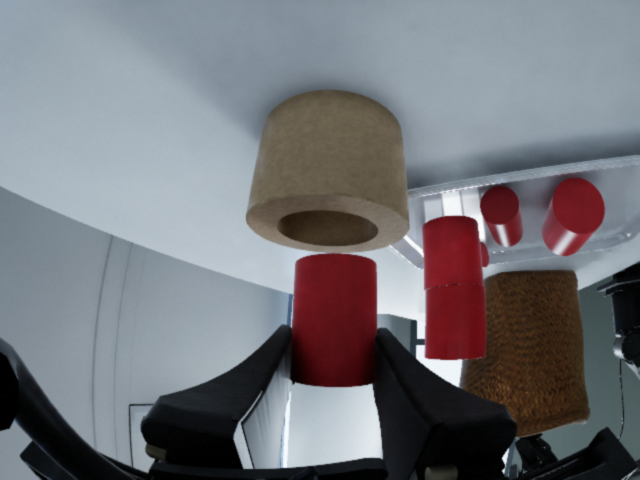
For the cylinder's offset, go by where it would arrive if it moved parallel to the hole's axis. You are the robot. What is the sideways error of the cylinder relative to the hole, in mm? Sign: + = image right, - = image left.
+4.3 mm
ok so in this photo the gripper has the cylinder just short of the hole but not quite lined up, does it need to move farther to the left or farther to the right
farther to the left
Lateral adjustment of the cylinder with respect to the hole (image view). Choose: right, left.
Left
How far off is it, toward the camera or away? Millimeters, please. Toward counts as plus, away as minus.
-12.8 mm
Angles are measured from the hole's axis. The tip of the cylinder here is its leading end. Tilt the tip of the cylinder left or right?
Right
